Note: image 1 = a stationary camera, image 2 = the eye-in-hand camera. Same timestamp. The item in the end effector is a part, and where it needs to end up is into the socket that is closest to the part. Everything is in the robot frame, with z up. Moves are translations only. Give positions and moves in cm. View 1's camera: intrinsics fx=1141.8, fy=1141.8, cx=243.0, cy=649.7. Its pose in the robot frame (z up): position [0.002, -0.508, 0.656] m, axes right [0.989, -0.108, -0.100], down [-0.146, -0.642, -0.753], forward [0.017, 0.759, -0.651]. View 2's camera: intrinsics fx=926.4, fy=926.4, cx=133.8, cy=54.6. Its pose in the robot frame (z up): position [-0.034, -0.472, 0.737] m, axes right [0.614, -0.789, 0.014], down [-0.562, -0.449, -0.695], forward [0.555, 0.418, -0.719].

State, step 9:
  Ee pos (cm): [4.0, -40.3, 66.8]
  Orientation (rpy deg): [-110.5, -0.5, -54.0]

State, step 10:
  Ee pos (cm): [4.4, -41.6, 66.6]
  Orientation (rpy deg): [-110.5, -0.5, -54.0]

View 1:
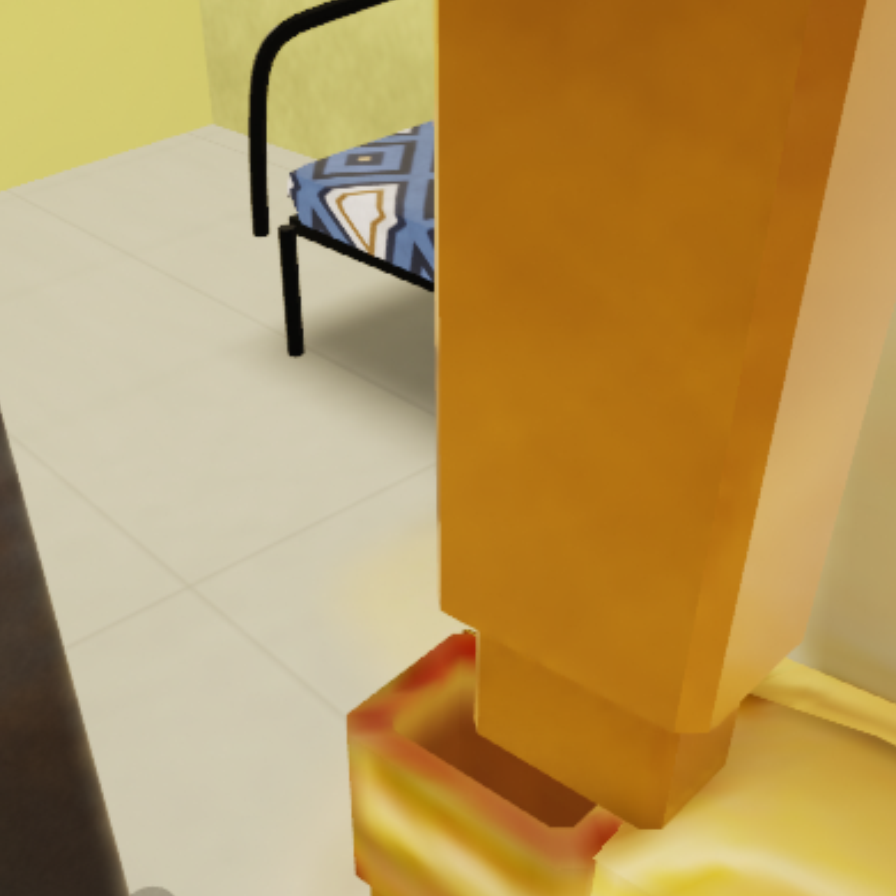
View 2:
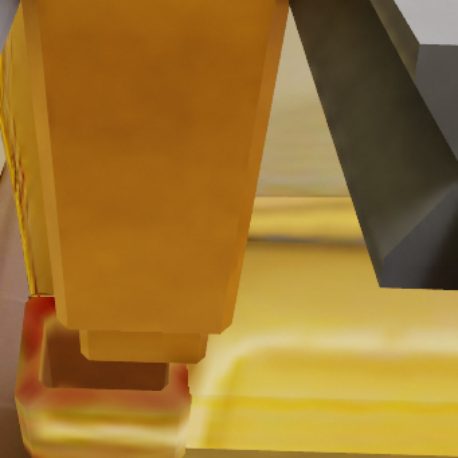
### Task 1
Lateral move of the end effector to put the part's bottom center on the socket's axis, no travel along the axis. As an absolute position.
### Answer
[3.5, -41.3, 66.6]

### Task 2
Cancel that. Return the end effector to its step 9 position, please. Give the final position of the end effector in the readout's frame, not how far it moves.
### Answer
[4.0, -40.3, 66.8]

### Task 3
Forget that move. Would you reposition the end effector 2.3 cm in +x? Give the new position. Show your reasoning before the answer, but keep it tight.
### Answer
Now at [4.4, -41.6, 66.6]
Move by [2.3, 0.0, 0.0]
x: 4.4 + 2.3 = 6.7
y: -41.6 + 0.0 = -41.6
z: 66.6 + 0.0 = 66.6
Answer: [6.7, -41.6, 66.6]
